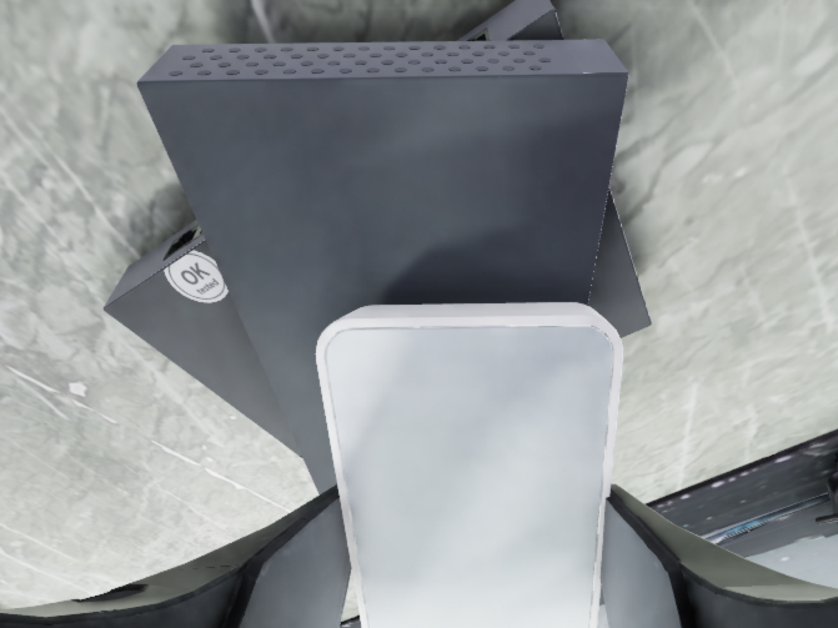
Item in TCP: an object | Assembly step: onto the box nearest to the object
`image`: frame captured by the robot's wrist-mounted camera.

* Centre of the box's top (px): [426, 377]
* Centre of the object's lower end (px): [478, 481]
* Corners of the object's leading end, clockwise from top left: [340, 304], [606, 300], [582, 613], [384, 613]
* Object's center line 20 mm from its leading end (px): [475, 515]
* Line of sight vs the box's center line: 42°
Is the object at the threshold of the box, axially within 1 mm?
No
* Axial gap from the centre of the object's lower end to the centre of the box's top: 35 mm
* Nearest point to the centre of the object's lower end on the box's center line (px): [427, 461]
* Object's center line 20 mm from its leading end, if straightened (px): [483, 538]
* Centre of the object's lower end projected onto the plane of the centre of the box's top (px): [471, 399]
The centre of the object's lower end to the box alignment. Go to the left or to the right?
Left
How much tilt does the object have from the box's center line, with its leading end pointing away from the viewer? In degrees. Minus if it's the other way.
26
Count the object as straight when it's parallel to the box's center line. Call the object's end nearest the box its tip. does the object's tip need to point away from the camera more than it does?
no
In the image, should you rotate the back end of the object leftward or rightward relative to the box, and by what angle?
Rightward, 6°
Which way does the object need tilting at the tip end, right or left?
Left
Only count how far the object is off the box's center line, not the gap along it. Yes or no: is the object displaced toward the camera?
No
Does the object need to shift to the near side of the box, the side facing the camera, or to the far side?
near
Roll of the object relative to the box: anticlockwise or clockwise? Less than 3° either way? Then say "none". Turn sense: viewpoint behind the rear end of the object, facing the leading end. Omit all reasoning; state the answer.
none
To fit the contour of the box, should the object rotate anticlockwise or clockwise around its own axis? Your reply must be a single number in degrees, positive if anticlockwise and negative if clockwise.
-1
